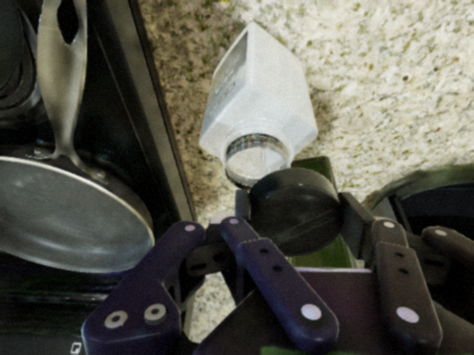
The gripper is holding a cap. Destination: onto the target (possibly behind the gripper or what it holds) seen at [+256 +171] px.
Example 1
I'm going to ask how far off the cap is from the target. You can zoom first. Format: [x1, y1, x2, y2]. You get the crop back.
[160, 90, 400, 330]
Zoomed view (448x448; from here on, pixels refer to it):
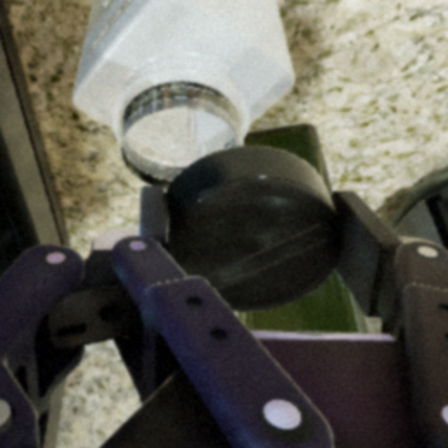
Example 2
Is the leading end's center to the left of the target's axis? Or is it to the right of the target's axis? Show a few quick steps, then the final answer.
Leading end at (243, 213), target at (180, 152)
Gap along the axis ≈ 34.5 mm
Pushed straight on, it lands at (235, 139)
Its miss has a component of 56.1 px right
Scale that way ≈ 2.64 px/mm
Offset = 56.1 / 2.64 = 21.2 mm
Answer: Right
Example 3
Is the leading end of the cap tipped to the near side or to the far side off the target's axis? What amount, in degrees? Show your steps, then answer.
If it were straight, the cap would be seen about 53° from end-on
It's seen about 42° from end-on
Its back end leans 53 - 42 = 11° to the near side, so its leading end points to the far side
Answer: 11° to the far side
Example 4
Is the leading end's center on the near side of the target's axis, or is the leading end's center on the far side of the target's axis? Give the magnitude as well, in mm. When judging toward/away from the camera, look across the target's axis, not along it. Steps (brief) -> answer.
Leading end at (243, 213), target at (180, 152)
Gap along the axis ≈ 34.5 mm
Pushed straight on, it lands at (235, 139)
Its miss has a component of 9.9 px to the near side
Scale that way ≈ 1.84 px/mm
Offset = 9.9 / 1.84 = 5.4 mm
Answer: 5.4 mm to the near side
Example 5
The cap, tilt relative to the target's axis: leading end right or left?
Left
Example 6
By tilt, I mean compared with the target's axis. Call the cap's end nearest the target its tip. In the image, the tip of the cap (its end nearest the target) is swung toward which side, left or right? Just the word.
left
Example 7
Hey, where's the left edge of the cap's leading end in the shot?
(160, 218)
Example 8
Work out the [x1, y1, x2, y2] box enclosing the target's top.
[117, 104, 243, 192]
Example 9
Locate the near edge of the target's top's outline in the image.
(175, 104)
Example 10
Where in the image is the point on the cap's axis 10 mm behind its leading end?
(247, 234)
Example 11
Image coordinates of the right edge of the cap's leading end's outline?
(328, 207)
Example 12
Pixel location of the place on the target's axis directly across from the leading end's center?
(180, 224)
